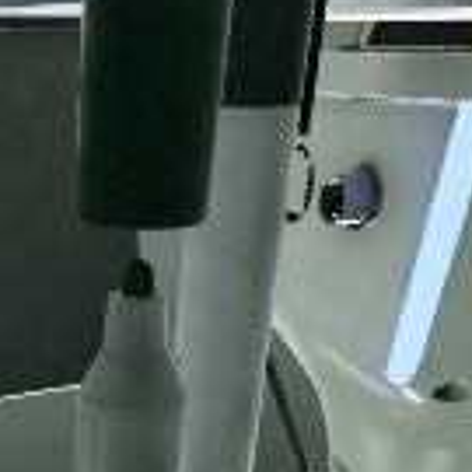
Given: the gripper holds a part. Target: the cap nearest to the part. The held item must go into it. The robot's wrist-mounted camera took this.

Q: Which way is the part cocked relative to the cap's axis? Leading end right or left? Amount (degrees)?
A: left, 1 deg

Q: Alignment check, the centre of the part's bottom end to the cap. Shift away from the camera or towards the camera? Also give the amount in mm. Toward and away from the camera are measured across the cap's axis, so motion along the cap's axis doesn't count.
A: Hard to tell from this view: somewhere between 1.0 mm towards and 11.0 mm away. A closer look or another angle would help.

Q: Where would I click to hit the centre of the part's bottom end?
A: [139, 260]

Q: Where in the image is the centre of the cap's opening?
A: [140, 218]

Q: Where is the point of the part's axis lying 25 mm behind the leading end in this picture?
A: [130, 461]

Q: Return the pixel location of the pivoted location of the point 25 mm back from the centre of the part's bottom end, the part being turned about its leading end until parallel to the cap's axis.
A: [127, 461]

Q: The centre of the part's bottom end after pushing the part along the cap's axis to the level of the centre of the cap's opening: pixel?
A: [141, 221]

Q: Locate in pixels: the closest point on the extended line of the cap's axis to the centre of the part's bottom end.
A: [138, 256]
